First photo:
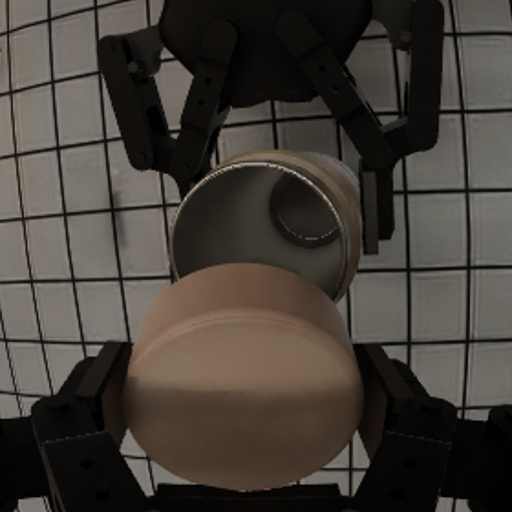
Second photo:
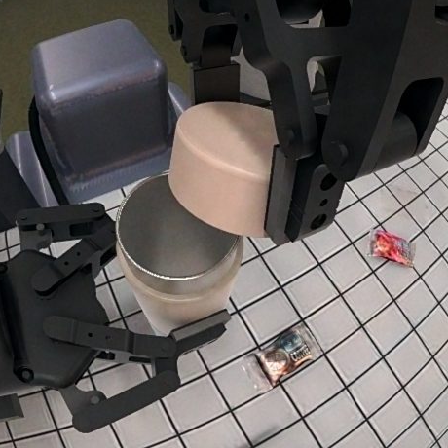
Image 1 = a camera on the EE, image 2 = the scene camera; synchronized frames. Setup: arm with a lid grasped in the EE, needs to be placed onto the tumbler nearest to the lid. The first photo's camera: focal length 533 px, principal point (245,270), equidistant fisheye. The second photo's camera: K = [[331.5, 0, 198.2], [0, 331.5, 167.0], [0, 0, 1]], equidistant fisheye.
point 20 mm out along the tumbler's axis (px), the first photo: (239,266)
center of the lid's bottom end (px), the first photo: (242,357)
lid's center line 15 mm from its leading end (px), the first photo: (243,390)

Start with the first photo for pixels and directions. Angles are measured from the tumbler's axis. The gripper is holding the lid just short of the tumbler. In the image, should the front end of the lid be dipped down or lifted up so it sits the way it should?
down

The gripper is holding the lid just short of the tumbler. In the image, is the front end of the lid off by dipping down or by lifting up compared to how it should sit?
up
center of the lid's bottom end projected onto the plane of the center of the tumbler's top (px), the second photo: (239,201)
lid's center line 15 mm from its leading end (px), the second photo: (251,156)
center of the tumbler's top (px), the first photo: (254,253)
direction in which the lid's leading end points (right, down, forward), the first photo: [-0.01, -0.47, 0.89]

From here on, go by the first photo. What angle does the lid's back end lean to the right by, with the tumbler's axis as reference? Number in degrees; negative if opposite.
13.4

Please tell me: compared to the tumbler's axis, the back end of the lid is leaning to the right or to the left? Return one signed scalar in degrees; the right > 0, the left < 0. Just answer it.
13.4
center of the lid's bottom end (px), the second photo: (242,186)
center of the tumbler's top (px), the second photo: (178,219)
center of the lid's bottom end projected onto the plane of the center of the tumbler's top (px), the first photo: (251,344)

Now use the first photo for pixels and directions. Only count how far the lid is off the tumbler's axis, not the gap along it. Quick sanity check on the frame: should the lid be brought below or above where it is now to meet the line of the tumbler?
Above
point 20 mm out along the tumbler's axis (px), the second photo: (176,194)

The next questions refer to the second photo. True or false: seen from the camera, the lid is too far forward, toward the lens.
False

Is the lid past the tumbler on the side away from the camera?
Yes

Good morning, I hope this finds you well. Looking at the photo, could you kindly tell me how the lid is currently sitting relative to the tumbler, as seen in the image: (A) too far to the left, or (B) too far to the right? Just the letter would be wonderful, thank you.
B
